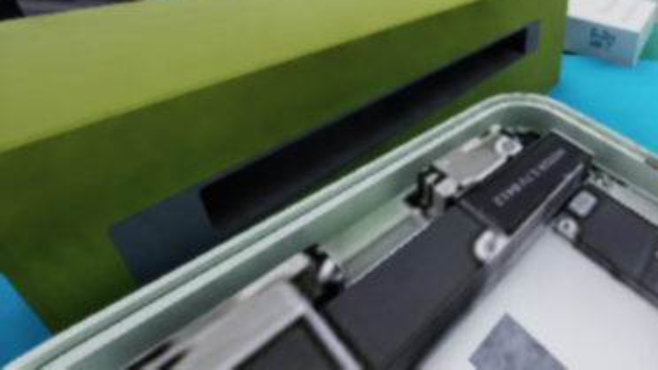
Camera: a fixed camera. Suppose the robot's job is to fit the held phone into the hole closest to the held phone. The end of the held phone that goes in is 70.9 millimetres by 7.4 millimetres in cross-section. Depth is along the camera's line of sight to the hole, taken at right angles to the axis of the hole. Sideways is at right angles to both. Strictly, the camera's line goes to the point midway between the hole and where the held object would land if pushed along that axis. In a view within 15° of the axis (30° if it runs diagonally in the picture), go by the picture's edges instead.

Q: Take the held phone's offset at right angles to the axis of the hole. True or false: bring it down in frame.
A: False
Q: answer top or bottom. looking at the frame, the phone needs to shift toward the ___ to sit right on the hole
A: top
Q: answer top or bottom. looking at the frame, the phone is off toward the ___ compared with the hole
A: bottom
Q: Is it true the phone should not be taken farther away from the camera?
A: No
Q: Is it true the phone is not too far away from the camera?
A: Yes
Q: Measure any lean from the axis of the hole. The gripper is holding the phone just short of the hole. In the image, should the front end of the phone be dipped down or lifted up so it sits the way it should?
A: down
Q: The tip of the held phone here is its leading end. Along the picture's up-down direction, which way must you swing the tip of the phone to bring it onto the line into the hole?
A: Downward
